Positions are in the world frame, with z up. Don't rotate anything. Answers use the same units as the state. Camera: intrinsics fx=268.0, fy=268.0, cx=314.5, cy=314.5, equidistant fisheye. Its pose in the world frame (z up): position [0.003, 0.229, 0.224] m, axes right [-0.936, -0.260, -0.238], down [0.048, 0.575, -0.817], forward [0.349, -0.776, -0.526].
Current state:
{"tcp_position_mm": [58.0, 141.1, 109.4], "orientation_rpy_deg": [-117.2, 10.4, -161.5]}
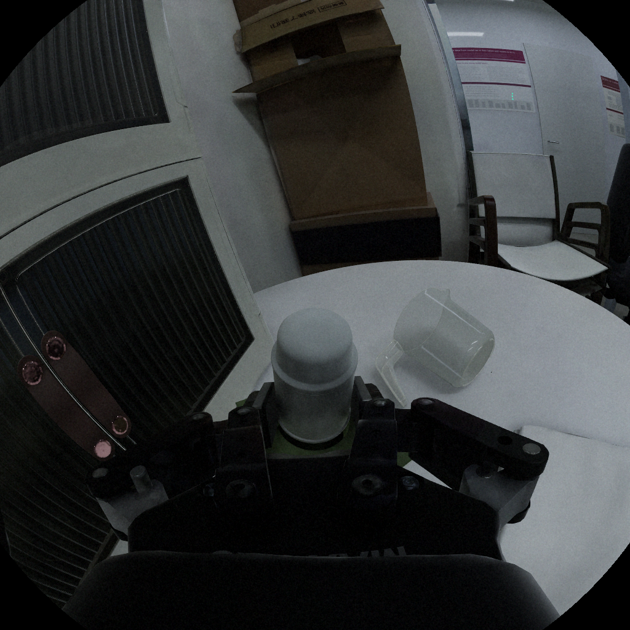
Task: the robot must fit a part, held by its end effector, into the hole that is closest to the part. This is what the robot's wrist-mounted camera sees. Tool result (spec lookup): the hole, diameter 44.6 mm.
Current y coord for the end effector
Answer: 141.1
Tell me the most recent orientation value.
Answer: [-117.2, 10.4, -161.5]
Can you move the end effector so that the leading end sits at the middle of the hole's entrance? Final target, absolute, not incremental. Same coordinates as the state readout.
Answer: [58.9, 143.1, 104.4]
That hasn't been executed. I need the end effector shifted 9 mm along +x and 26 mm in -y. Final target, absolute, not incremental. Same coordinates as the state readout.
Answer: [67.0, 115.1, 109.4]
